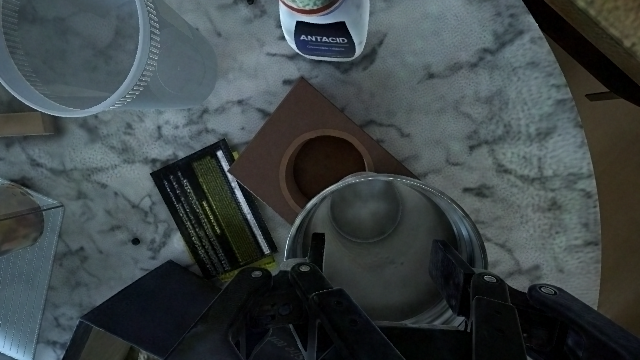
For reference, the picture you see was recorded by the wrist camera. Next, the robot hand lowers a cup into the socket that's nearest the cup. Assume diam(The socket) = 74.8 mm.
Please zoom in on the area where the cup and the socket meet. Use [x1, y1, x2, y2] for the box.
[230, 40, 500, 310]
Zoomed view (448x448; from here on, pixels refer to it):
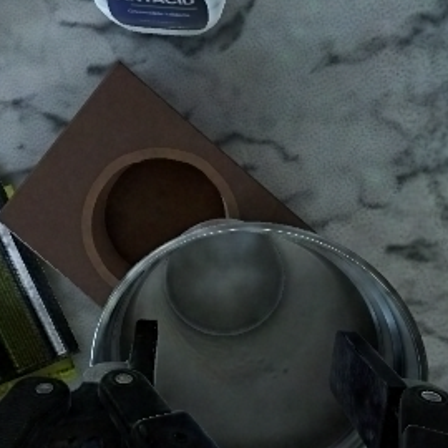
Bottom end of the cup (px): (224, 276)
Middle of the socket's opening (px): (159, 227)
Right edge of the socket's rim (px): (230, 228)
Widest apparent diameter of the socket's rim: 140 px
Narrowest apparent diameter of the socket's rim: 136 px
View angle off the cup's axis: 16 deg
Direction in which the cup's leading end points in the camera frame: [0.08, -0.18, 0.98]

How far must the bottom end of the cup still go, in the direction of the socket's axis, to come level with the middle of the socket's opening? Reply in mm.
Can't tell exactly when looking along the axis: probably 0 to 10 mm. A side view would help.
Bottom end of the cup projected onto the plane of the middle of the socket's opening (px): (224, 276)

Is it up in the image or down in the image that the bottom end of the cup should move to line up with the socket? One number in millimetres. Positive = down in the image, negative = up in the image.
-26.1

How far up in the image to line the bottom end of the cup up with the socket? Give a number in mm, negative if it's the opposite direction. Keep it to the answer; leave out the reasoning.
+26.1

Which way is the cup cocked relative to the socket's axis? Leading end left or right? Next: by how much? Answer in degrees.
Left, 1 deg
